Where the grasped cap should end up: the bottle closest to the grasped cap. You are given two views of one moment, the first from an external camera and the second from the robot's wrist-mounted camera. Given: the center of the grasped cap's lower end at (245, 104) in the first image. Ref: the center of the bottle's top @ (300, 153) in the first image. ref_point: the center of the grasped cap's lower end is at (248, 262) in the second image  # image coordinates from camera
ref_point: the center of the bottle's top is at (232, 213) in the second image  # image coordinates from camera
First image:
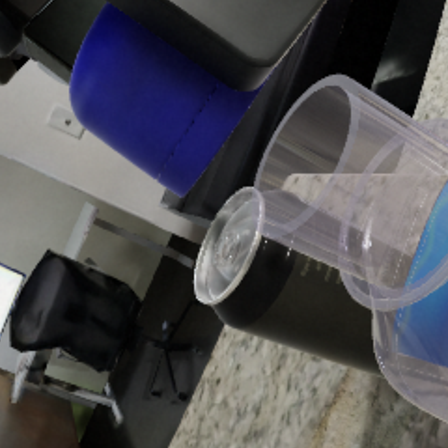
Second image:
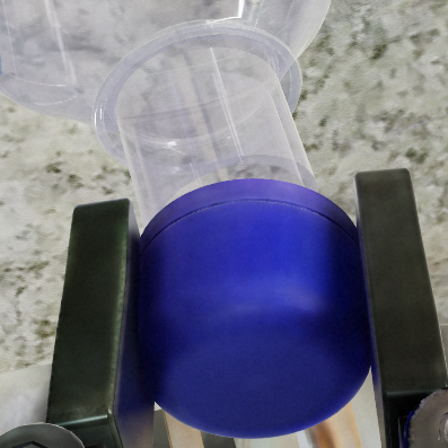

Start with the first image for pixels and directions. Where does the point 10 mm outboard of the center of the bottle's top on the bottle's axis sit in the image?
(240, 121)
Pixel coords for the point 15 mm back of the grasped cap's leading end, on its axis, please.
(153, 43)
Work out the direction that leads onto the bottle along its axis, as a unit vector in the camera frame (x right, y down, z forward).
[0.87, 0.42, 0.25]
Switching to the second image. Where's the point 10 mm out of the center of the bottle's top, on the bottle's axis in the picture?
(250, 271)
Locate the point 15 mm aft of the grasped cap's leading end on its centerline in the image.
(253, 348)
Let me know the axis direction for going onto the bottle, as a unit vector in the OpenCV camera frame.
[-0.23, -0.81, 0.55]
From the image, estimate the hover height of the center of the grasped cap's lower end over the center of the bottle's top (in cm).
1.02
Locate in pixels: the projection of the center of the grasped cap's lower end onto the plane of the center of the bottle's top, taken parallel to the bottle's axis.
(230, 203)
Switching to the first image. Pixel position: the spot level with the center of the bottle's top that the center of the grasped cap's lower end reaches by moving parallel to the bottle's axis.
(305, 136)
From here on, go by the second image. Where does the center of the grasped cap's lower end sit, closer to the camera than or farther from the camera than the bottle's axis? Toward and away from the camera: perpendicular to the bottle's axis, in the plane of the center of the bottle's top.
Closer
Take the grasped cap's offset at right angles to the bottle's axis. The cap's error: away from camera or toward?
Toward the camera.
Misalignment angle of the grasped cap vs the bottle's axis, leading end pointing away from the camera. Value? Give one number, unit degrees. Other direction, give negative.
13
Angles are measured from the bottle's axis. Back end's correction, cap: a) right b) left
a
